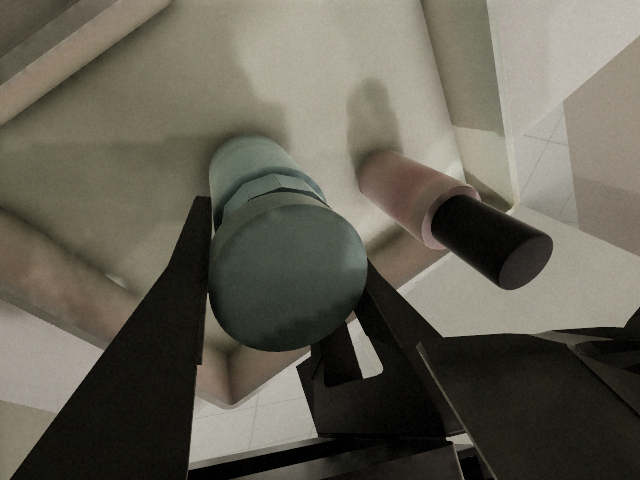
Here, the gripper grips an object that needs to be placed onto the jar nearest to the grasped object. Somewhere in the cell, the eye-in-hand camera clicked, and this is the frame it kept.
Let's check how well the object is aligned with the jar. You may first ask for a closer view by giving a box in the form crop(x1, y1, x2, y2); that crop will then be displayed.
crop(180, 150, 390, 360)
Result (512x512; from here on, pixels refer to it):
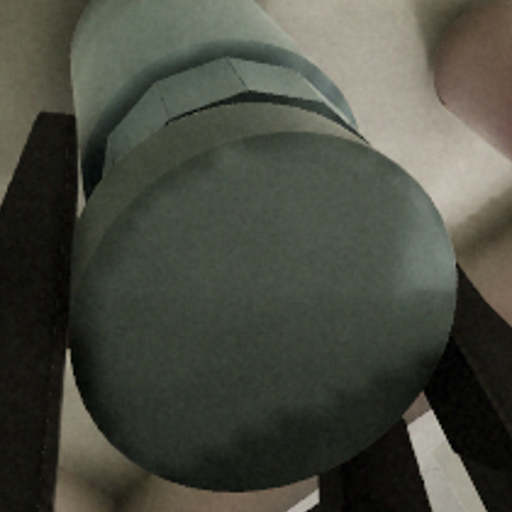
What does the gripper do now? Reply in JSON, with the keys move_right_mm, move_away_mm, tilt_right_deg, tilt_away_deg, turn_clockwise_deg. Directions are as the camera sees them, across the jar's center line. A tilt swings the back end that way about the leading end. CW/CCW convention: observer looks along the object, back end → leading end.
{"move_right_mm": 3.0, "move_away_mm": -2.1, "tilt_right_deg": -4, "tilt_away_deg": 7, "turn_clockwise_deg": 0}
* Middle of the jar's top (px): (254, 226)
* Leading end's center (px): (246, 269)
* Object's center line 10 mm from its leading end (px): (269, 306)
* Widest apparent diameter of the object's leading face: 347 px
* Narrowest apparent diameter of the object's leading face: 302 px
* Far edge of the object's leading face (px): (305, 391)
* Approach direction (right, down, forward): [-0.33, -0.48, 0.81]
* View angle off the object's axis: 28.6°
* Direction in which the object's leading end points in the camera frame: [-0.36, -0.35, 0.86]
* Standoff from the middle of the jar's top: 0.48 cm
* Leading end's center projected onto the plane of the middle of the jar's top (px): (238, 249)
